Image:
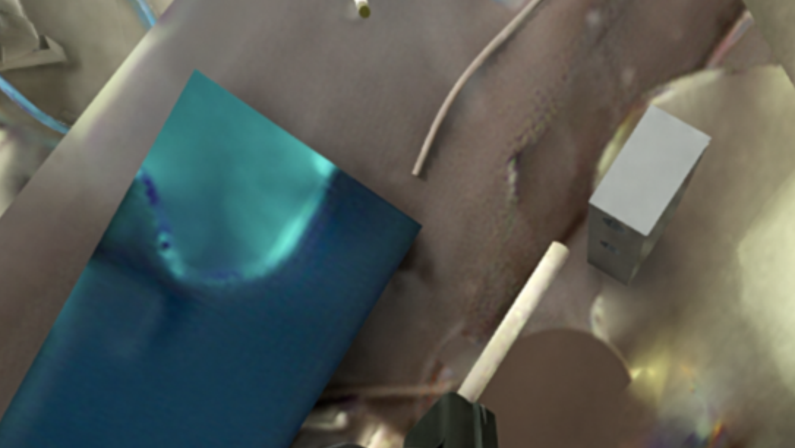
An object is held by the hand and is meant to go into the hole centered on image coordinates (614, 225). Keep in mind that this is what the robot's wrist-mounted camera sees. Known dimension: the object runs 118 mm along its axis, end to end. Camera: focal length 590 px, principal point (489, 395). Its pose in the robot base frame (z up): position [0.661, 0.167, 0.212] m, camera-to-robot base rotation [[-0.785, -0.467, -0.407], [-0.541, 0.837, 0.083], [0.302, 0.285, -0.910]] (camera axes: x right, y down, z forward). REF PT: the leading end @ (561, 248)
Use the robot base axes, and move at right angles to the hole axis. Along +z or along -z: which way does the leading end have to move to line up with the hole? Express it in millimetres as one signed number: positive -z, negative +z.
1
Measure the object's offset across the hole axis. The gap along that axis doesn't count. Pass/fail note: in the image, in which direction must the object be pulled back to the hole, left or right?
Right
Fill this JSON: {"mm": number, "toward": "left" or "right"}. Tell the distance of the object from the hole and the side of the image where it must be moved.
{"mm": 9, "toward": "right"}
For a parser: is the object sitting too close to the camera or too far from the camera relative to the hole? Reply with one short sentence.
It is too close to the camera.
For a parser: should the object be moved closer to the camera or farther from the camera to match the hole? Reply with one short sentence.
It should be moved farther from the camera.
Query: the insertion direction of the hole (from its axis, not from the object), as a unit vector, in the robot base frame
[0.00, -1.00, 0.00]
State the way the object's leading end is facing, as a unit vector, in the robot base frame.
[-0.05, -0.99, -0.14]
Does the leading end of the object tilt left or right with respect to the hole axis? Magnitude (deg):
left, 0.5°
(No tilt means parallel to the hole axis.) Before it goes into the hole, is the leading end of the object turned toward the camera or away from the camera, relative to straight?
away
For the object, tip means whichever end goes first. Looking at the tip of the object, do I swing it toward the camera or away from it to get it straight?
Toward
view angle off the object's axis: 70.6°
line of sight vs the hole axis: 75.1°
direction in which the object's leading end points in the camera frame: [0.53, -0.84, 0.07]
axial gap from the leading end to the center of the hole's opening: 14 mm
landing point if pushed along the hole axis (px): (590, 203)
